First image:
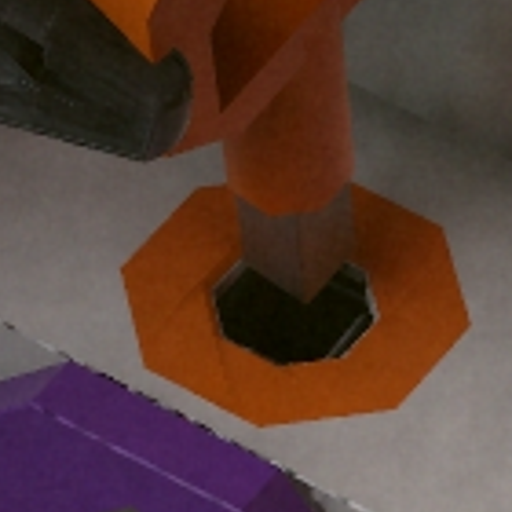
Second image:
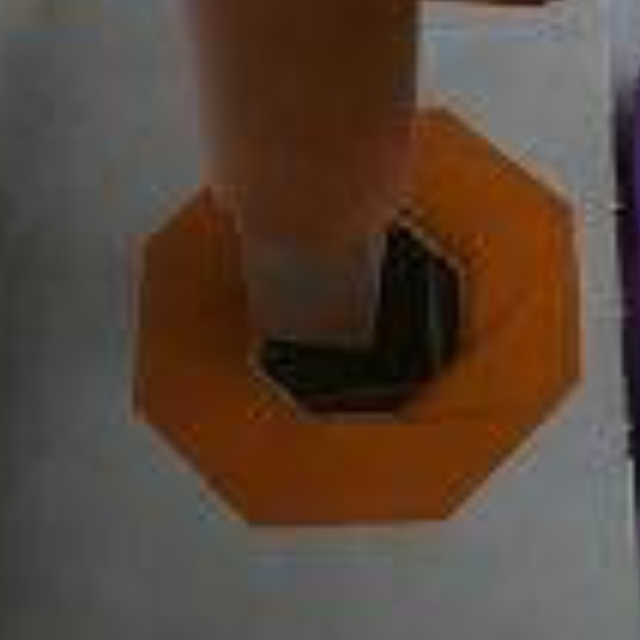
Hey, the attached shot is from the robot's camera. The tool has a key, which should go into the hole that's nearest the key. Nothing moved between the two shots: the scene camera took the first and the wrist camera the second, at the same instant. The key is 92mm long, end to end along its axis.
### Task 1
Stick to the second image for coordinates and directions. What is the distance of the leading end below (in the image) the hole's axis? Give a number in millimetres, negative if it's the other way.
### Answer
0.3

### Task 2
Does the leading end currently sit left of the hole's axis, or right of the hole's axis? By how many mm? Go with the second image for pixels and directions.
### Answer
Left, 1.6 mm

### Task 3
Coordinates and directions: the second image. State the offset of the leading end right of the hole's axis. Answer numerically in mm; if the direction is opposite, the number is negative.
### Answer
-1.6

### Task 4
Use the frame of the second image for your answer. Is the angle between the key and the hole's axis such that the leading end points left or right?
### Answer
Left

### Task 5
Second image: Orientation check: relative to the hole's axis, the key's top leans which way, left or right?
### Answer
Right

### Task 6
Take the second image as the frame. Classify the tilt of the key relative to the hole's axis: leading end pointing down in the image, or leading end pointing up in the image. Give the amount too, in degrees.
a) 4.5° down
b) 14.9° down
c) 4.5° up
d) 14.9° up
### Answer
a

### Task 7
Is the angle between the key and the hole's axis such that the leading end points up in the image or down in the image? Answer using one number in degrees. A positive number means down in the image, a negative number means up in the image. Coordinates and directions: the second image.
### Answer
4.5
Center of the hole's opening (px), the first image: (295, 296)
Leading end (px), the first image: (301, 268)
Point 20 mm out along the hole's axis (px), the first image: (299, 153)
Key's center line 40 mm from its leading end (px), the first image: (277, 63)
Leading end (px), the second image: (320, 308)
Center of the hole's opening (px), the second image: (352, 313)
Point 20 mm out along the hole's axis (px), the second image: (263, 210)
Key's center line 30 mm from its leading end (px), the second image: (308, 96)
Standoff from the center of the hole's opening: 2.4 mm
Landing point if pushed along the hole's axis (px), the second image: (330, 319)
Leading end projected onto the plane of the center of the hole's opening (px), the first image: (301, 285)

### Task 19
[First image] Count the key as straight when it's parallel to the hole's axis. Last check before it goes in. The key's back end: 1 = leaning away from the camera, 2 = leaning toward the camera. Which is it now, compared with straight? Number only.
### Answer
2

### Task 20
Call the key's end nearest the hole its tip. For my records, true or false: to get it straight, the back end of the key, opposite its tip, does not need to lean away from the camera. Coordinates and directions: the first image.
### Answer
False
